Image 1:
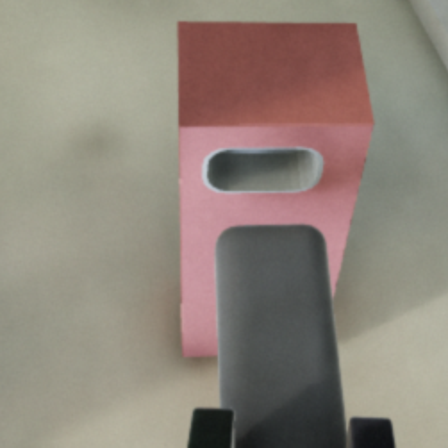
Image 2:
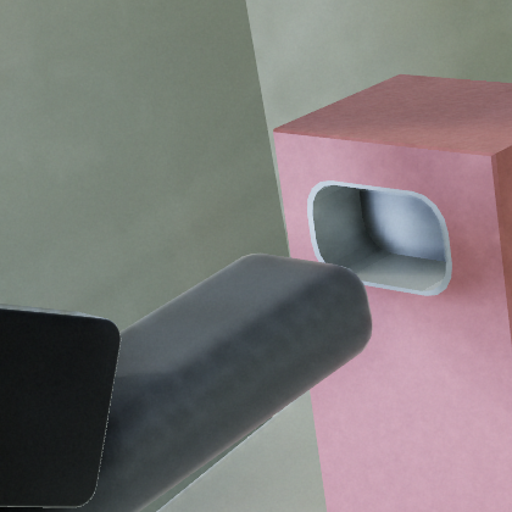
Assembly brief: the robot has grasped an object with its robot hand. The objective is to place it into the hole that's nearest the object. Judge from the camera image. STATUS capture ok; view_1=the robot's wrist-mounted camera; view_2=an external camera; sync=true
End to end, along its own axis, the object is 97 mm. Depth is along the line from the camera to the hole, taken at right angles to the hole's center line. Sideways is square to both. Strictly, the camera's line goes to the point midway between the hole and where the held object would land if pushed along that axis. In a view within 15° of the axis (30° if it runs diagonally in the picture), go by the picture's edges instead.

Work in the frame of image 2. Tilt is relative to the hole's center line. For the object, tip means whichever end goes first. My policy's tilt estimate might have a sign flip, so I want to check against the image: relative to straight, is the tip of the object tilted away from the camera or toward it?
The tip is tilted toward the camera.
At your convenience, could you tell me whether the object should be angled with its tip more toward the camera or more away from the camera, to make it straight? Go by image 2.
Away
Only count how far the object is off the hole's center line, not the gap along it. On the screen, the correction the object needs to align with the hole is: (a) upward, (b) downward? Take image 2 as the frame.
(a) upward
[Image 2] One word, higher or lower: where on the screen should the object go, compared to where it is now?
higher
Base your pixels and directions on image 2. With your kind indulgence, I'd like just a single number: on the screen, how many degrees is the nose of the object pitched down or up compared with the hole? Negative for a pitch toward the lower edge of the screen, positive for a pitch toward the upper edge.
+4°
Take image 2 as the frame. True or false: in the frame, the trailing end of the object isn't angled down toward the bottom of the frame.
False
